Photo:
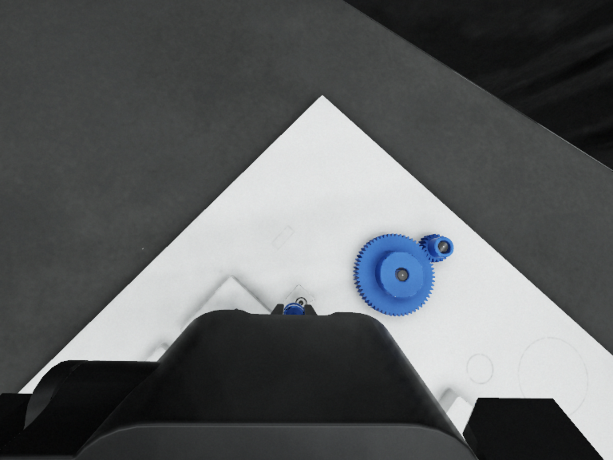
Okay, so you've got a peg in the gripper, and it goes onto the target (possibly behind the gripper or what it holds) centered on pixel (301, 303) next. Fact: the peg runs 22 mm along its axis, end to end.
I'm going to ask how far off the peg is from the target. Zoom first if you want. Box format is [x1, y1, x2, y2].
[240, 270, 340, 370]
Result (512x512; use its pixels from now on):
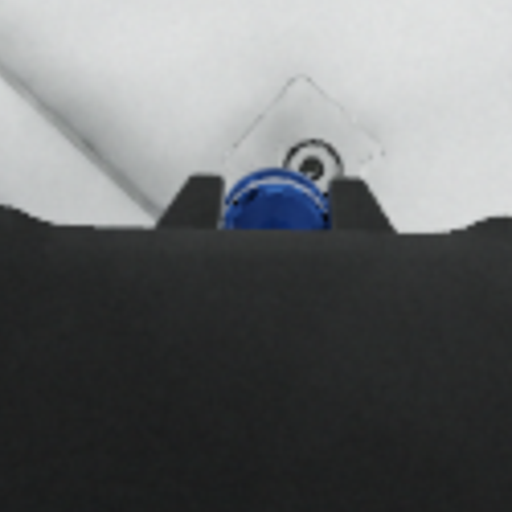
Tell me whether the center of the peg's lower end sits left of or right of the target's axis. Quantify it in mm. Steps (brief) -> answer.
Leading end at (275, 224), target at (313, 171)
Gap along the axis ≈ 16.1 mm
Pushed straight on, it lands at (269, 205)
Its miss has a component of 43.8 px left
Scale that way ≈ 7.3 px/mm
Offset = 43.8 / 7.3 = 6.0 mm
So: 6.0 mm left
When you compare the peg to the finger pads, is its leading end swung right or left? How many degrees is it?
Can't tell exactly from this view: probably between 24° left and 9° right. A closer look or another angle would help.
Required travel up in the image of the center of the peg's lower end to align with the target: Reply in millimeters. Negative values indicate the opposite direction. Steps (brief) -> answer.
Leading end at (275, 224), target at (313, 171)
Gap along the axis ≈ 16.1 mm
Pushed straight on, it lands at (269, 205)
Its miss has a component of 34.2 px down in the image
Scale that way ≈ 7.52 px/mm
Offset = 34.2 / 7.52 = 4.5 mm
So: 4.5
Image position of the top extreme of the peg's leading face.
(275, 165)
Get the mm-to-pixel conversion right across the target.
7.3
